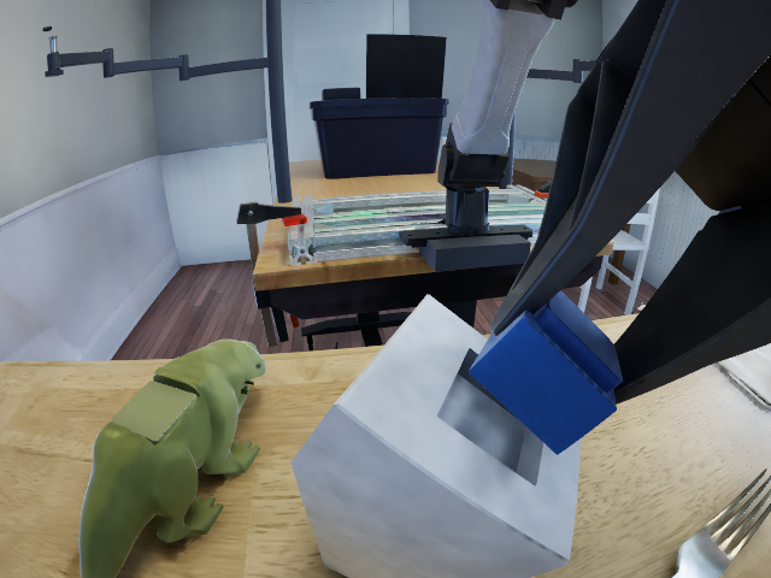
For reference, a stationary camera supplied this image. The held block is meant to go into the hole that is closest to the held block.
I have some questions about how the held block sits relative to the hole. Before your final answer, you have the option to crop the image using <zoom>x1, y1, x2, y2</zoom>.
<zoom>350, 270, 640, 560</zoom>
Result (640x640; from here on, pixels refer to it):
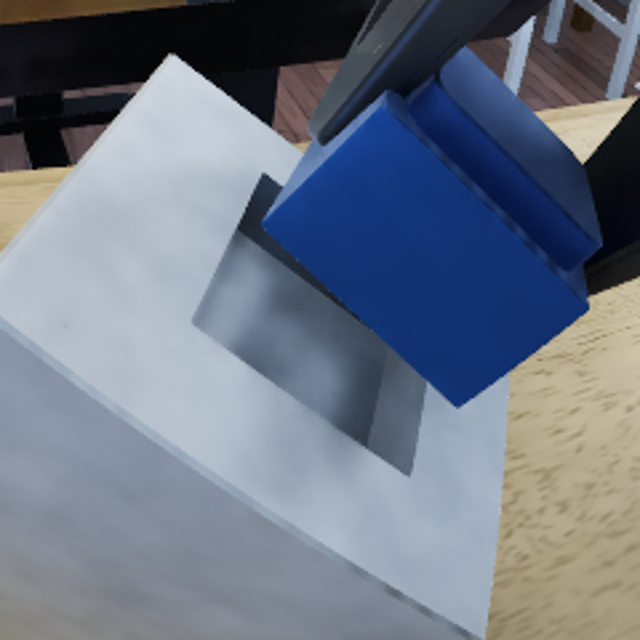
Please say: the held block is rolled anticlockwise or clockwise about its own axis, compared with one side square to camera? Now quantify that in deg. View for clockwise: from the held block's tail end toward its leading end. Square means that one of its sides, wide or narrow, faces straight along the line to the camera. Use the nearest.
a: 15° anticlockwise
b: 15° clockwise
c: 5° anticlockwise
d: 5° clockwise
a
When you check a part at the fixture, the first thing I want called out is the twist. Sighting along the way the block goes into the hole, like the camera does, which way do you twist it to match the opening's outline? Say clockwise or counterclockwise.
counterclockwise
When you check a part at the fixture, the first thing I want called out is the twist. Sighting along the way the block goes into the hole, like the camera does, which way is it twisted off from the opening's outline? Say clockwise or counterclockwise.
clockwise
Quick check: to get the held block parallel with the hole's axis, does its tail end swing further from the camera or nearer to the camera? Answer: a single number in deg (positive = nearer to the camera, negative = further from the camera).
+6
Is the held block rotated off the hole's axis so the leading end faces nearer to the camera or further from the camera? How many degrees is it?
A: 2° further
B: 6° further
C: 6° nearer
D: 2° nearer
C
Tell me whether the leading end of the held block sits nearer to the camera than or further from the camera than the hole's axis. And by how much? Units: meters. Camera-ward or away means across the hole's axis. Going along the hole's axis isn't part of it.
0.005 m further
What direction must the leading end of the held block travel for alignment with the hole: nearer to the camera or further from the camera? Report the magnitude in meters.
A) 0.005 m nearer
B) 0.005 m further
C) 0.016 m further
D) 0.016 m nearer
A
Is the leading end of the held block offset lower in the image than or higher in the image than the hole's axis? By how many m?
0.001 m higher
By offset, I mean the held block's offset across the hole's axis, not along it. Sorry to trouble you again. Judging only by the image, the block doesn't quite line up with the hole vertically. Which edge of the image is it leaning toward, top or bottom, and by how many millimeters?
Top, 1 mm
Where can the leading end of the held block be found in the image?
[382, 257]
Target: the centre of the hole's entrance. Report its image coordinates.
[333, 314]
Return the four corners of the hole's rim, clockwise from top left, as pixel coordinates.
[262, 171], [437, 304], [410, 478], [189, 322]
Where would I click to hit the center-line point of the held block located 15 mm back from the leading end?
[468, 179]
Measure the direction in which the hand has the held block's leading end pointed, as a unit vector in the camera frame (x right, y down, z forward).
[-0.54, 0.71, 0.46]
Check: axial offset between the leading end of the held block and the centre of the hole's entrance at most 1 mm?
No
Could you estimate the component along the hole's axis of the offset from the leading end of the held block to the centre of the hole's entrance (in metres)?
0.008
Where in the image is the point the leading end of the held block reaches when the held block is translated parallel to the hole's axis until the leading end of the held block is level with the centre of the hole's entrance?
[344, 290]
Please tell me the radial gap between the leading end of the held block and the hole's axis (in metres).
0.006
